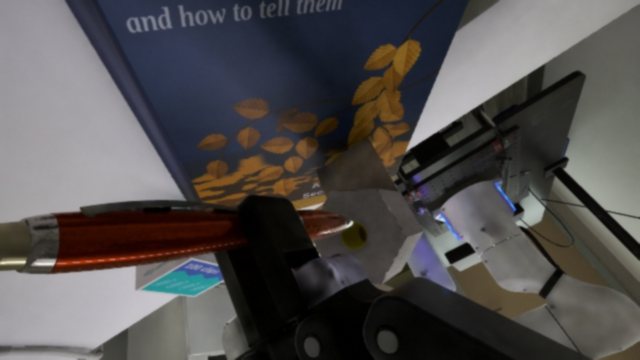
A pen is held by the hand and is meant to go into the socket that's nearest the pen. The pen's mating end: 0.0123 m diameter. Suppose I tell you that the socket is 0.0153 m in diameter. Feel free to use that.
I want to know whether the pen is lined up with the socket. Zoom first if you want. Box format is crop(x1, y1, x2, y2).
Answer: crop(300, 160, 400, 260)
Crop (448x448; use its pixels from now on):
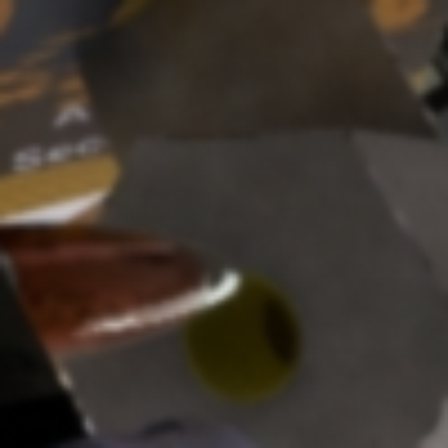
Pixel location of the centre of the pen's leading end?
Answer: [226, 277]
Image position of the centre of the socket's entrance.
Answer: [241, 337]
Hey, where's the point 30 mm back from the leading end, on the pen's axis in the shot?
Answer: [99, 286]
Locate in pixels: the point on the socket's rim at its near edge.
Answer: [294, 329]
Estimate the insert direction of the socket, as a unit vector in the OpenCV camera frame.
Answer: [0.51, 0.07, 0.86]
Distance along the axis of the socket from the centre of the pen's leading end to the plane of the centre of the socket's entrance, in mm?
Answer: 14.6 mm
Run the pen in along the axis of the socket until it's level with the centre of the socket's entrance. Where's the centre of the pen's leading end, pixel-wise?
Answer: [273, 272]
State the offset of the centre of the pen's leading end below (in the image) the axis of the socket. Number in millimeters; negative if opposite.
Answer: -7.6
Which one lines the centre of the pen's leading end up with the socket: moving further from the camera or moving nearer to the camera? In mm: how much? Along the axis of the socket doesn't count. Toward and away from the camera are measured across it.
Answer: Further, 6.2 mm
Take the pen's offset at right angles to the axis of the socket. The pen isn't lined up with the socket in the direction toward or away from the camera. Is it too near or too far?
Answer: Too near
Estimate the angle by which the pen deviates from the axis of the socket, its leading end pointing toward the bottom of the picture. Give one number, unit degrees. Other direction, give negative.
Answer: 1
